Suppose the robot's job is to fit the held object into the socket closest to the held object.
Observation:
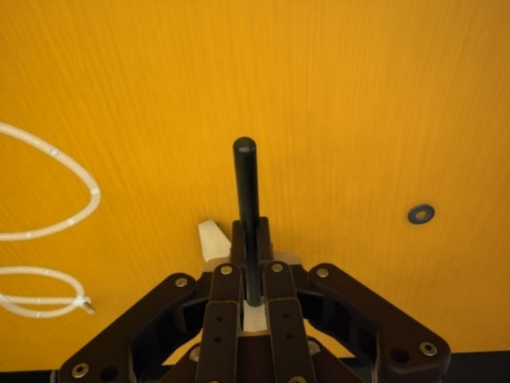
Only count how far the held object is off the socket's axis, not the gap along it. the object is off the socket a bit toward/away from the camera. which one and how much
toward, 1.6 mm

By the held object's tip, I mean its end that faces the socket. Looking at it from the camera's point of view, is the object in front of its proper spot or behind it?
front

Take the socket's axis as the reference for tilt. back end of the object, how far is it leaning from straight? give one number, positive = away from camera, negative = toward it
-4°

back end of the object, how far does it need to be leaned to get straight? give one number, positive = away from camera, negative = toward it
+4°
